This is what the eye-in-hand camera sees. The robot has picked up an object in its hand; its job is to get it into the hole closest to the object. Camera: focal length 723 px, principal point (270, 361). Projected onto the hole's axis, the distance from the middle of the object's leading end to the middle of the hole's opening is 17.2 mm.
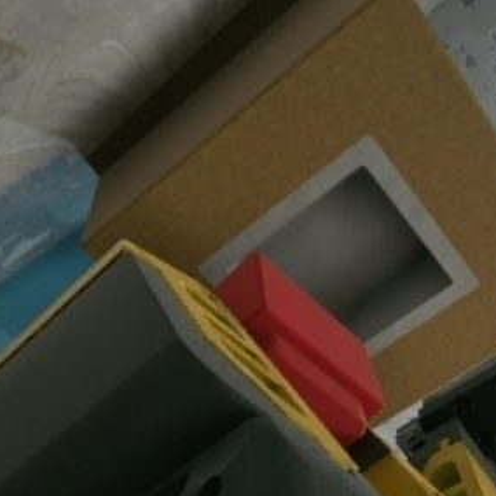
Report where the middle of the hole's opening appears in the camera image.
(341, 276)
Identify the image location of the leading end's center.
(255, 350)
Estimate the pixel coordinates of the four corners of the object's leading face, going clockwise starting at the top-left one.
(141, 355), (255, 248), (367, 346), (255, 435)
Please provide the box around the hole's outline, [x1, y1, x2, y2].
[224, 163, 454, 370]
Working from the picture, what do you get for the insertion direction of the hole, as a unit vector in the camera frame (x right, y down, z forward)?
[-0.07, -0.60, 0.80]
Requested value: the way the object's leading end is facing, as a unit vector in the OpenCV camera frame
[-0.09, -0.59, 0.80]
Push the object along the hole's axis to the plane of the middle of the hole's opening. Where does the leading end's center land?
(250, 304)
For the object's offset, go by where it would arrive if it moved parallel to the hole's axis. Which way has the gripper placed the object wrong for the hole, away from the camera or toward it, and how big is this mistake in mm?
Away from the camera, 2.2 mm.
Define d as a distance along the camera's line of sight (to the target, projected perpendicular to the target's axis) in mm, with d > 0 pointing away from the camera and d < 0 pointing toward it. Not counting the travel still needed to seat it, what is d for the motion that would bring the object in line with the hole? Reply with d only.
-2.2
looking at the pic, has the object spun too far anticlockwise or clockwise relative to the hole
anticlockwise
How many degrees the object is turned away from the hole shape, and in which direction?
5.2° counterclockwise
